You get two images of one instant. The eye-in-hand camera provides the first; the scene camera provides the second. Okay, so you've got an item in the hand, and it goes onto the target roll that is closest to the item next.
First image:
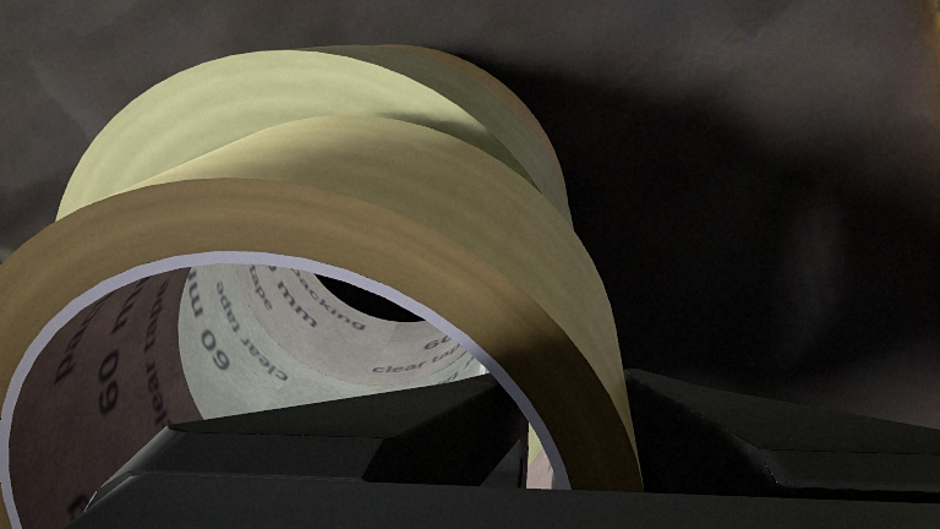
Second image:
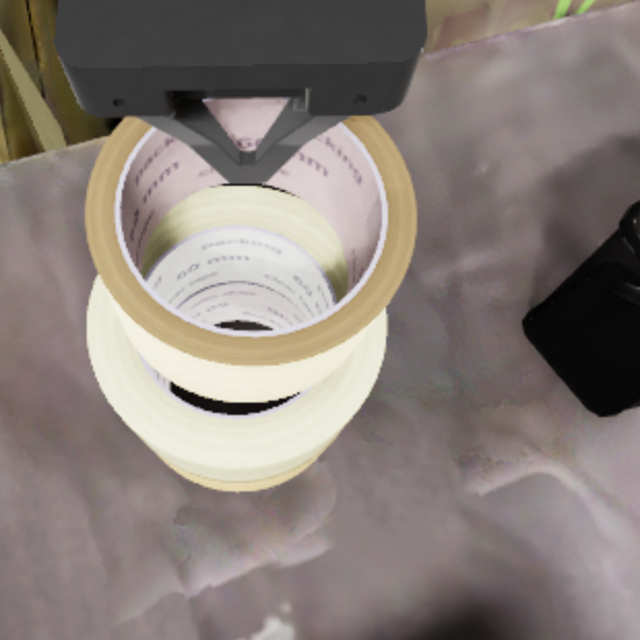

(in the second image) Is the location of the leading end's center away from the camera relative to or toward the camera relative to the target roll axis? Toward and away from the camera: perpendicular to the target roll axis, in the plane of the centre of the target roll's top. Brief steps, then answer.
The second image: leading end at (244, 274), target roll at (235, 318)
The first image: leading end at (366, 365), target roll at (307, 335)
Let g be the gap along the axis, d the offset away from the second image's camera, and s the offset to the right in the second image
s ≈ 3.6 mm
In the second image it looks 15.6 mm out along the axis: 0.36 g + 0.93 d - 0.02 s = 15.6
In the first image it looks -2.2 mm out along the axis: 0.5 g - 0.6 d + 0.62 s = -2.2
Solving: g = 7.8 mm, d = 13.8 mm
Answer: Away
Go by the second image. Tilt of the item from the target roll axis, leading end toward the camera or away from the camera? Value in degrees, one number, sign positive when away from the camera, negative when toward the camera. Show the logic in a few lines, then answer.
Leading end at (244, 274)
30 mm back along its center line: (248, 234)
If it were straight, that would be at (244, 233)
The difference has a component of 0.9 px toward the camera
At about 2.87 px/mm, that's 0.9 / 2.87 = 0.3 mm
Its tail end leans asin(0.3 / 30) = 1° that way, so its leading end points away from the camera
Answer: 1
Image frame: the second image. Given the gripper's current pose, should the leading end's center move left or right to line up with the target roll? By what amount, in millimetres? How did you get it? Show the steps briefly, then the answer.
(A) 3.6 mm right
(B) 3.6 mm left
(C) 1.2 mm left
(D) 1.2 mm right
Leading end at (244, 274), target roll at (235, 318)
Gap along the axis ≈ 7.7 mm
Pushed straight on, it lands at (244, 283)
Its miss has a component of 9.5 px right
Scale that way ≈ 2.66 px/mm
Offset = 9.5 / 2.66 = 3.6 mm
Answer: B
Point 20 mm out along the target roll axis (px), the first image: (271, 380)
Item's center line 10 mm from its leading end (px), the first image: (352, 392)
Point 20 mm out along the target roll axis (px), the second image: (235, 296)
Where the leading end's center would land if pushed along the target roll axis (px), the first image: (375, 349)
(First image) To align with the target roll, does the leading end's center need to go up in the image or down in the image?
Up
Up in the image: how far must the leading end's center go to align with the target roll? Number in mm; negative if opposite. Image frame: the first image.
2.4
